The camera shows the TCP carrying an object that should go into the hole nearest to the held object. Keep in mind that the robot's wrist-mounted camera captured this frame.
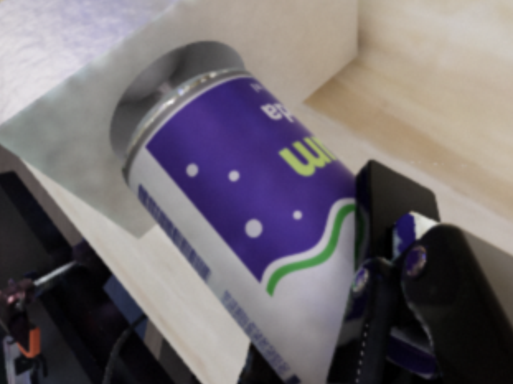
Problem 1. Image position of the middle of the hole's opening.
[184, 109]
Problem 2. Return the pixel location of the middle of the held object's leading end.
[185, 121]
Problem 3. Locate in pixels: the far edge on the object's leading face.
[204, 140]
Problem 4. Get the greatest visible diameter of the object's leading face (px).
142
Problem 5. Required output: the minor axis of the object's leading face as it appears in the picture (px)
62
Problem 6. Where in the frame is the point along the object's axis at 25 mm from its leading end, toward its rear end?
[234, 175]
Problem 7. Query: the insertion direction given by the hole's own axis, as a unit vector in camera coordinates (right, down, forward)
[-0.65, -0.59, 0.47]
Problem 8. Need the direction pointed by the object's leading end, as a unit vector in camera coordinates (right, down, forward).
[-0.67, -0.67, 0.30]
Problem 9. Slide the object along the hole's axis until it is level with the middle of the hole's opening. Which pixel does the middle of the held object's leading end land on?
[174, 109]
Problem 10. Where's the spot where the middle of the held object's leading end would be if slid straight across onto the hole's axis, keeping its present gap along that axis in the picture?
[195, 121]
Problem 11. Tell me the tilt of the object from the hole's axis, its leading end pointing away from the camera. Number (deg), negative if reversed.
-11
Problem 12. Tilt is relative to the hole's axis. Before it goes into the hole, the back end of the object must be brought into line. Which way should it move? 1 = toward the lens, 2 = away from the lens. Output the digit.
1
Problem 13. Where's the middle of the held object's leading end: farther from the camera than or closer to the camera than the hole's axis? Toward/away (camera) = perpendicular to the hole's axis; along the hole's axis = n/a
Closer
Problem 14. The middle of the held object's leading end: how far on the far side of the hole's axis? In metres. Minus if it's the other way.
-0.0037
